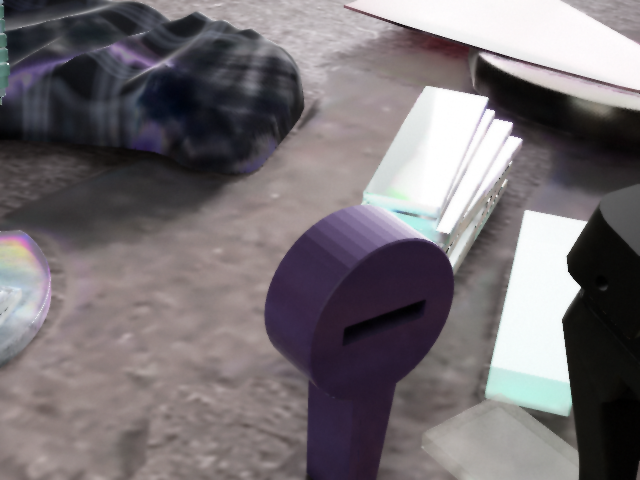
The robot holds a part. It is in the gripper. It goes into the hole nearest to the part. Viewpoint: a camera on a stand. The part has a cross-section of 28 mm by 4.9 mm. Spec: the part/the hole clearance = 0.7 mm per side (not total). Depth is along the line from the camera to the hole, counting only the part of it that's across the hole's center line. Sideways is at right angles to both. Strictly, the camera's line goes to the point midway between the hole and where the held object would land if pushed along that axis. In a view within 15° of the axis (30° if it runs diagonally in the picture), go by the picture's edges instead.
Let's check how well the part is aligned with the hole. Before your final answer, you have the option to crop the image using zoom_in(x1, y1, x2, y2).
zoom_in(270, 160, 590, 480)
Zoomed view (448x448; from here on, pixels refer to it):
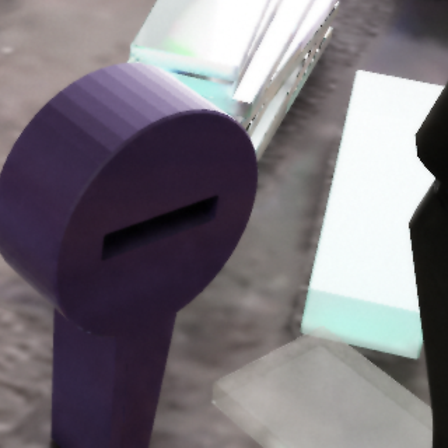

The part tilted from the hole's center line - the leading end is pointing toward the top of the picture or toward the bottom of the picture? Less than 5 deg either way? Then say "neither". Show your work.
Leading end at [267, 362]
20 mm back along its center line: [342, 423]
If it were straight, that would be at [342, 424]
The difference has a component of 1.0 px toward the top of the picture
At about 5.58 px/mm, that's 1.0 / 5.58 = 0.2 mm
Its back end leans asin(0.2 / 20) = 1° that way, so its leading end points toward the bottom of the picture
Answer: neither

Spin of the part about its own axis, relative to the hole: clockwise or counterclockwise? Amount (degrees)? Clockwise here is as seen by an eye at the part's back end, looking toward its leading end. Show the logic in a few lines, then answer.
Across its leading end, its midline runs from [210, 392] to [321, 333]
Matched to the hole, that would run from [211, 387] to [320, 338]
So it's rolled about 5° counterclockwise
Answer: Counterclockwise, 5 deg

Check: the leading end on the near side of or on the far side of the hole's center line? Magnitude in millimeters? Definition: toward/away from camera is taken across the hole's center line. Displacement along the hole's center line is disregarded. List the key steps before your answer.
Leading end at [267, 362], hole at [161, 227]
Gap along the axis ≈ 34.3 mm
Pushed straight in, it lands at [153, 267]
Its miss has a component of 19.9 px to the far side
Scale that way ≈ 3.01 px/mm
Offset = 19.9 / 3.01 = 6.6 mm
Answer: Far side, 6.6 mm

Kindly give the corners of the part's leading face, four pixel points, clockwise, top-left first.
[211, 382], [322, 323], [320, 343], [209, 402]

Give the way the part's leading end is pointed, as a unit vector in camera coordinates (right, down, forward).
[-0.59, -0.44, 0.67]

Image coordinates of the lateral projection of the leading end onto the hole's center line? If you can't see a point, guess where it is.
[276, 319]
